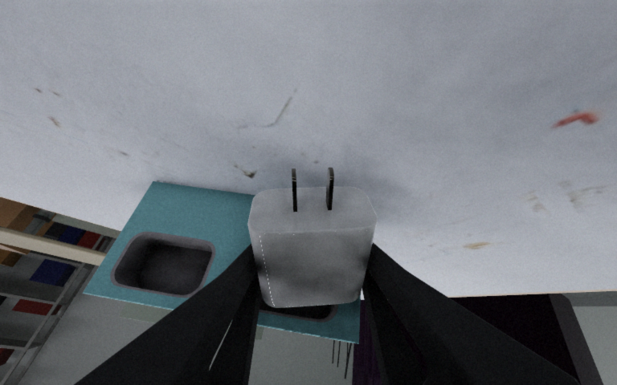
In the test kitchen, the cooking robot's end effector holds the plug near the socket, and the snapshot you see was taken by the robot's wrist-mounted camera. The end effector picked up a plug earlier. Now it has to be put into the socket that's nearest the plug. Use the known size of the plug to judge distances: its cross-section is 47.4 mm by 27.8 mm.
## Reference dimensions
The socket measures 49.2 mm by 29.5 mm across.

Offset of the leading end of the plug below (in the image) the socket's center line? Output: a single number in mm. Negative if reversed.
0.5

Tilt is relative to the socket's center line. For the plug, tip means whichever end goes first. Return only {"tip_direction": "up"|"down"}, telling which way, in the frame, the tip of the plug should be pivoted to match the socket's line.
{"tip_direction": "up"}

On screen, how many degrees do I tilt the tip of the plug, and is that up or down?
23°, up

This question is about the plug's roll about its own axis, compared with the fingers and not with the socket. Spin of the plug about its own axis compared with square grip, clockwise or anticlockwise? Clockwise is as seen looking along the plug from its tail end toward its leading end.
Anticlockwise

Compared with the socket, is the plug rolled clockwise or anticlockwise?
Anticlockwise

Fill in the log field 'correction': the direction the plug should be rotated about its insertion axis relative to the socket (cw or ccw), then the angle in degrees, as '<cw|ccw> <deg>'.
cw 13

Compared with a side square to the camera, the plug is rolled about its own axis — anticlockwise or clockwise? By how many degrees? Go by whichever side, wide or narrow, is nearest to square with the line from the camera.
Anticlockwise, 5 deg

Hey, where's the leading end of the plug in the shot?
(310, 281)

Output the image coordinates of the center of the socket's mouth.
(289, 283)

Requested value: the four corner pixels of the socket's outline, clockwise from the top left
(252, 249), (338, 262), (332, 322), (236, 305)

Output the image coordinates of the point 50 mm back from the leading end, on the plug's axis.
(312, 203)

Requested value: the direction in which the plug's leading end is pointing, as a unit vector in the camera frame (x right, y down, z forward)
[0.00, 0.82, 0.57]

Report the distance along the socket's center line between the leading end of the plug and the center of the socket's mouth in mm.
Unclear when looking along the axis: probably 0 to 10 mm. A side view would help.

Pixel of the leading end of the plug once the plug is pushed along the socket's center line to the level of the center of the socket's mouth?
(310, 284)
